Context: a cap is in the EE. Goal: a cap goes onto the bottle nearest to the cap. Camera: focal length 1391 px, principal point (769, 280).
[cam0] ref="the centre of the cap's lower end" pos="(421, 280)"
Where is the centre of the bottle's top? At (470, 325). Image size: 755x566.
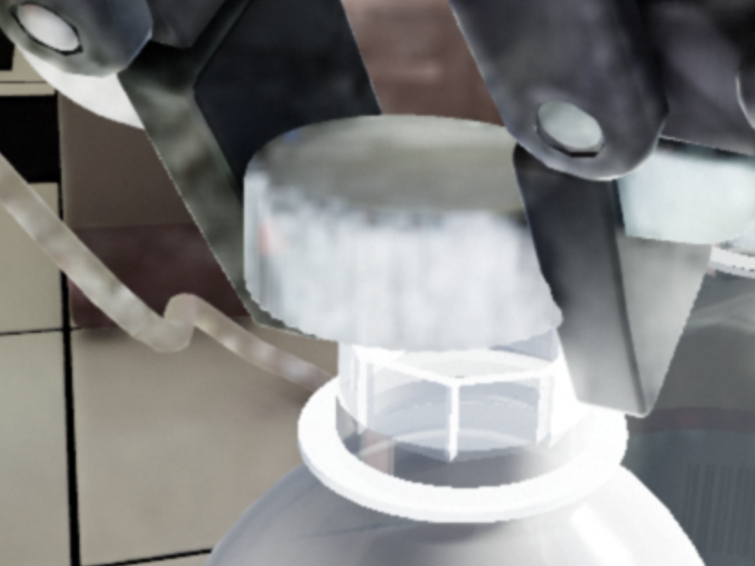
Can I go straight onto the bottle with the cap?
Not yet. Shift the cap 5 mm to the right and 5 mm further from the camera. Then guide it straight on.
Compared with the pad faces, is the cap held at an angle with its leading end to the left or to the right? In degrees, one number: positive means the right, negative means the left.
0
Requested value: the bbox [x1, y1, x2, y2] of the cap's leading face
[244, 219, 587, 354]
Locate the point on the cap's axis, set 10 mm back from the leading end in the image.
(425, 175)
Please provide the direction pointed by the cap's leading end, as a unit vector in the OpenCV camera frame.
[-0.13, 0.92, 0.38]
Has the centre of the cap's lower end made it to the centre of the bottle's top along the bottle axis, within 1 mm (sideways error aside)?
No
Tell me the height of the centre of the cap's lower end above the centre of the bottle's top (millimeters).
7
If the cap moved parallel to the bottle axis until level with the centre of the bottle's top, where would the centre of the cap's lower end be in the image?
(420, 350)
